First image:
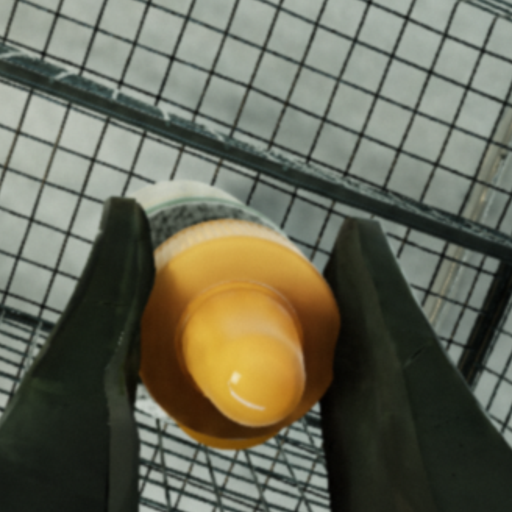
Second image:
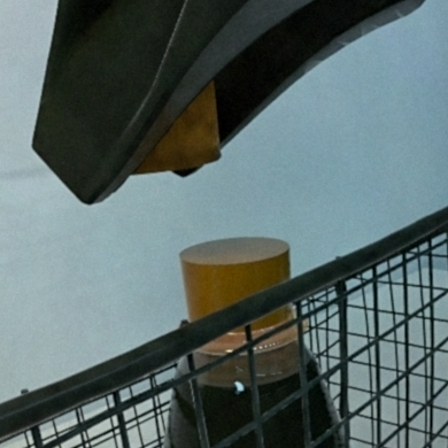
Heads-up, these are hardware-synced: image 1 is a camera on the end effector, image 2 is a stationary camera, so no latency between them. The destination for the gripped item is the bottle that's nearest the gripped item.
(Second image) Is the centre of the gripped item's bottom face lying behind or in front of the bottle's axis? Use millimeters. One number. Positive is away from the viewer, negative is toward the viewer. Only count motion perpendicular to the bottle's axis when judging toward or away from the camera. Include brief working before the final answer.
The second image: leading end at (154, 165), bottle at (234, 249)
The first image: leading end at (225, 315), bottle at (232, 383)
Let g be the gap along the axis, d the offset away from the second image's camera, and s the offset to the right in the second image
s ≈ -16.3 mm
In the second image it looks 20.5 mm out along the axis: 0.97 g + 0.23 d + 0.01 s = 20.5
In the first image it looks 3.7 mm across the axis (right is positive): 1.0 d + 0.03 s = 3.7
Solving: g = 20.3 mm, d = 4.2 mm
Answer: +4.2
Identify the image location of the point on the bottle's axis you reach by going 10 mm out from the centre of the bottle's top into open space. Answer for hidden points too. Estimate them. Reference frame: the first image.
(239, 398)
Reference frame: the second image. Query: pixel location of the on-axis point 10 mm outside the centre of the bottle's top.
(230, 205)
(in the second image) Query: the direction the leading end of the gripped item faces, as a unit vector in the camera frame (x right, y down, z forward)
[0.06, 0.97, 0.25]
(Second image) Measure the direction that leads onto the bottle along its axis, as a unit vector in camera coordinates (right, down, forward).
[0.06, 0.97, 0.23]
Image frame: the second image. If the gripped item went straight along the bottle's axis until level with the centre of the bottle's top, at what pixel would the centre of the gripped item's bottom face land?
(163, 252)
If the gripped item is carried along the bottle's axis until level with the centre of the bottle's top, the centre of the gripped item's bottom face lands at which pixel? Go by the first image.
(213, 294)
